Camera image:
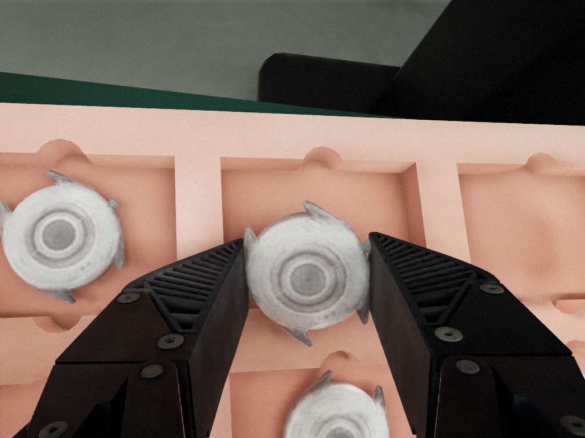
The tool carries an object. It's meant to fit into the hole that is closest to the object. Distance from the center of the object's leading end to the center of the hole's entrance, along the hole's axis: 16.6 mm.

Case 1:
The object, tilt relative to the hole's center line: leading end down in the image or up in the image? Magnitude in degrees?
28.2° up

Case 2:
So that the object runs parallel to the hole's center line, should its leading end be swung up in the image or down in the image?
down

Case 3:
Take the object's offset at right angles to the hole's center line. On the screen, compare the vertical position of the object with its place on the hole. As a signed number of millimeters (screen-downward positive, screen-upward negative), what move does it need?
-15.8 mm

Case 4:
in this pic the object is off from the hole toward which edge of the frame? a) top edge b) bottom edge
b

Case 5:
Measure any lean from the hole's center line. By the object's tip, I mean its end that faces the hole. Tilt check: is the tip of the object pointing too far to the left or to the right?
right

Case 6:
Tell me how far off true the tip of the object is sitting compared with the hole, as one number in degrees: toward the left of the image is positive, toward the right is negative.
-8.9°

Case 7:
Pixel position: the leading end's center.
(307, 267)

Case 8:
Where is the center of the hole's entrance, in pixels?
(327, 231)

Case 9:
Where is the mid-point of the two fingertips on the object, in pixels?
(307, 269)

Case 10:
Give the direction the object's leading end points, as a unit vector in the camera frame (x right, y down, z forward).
[0.02, -0.29, 0.96]

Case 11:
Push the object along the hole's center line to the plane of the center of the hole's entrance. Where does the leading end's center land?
(299, 270)

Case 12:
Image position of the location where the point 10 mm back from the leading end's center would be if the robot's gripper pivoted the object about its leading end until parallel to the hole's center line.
(313, 264)
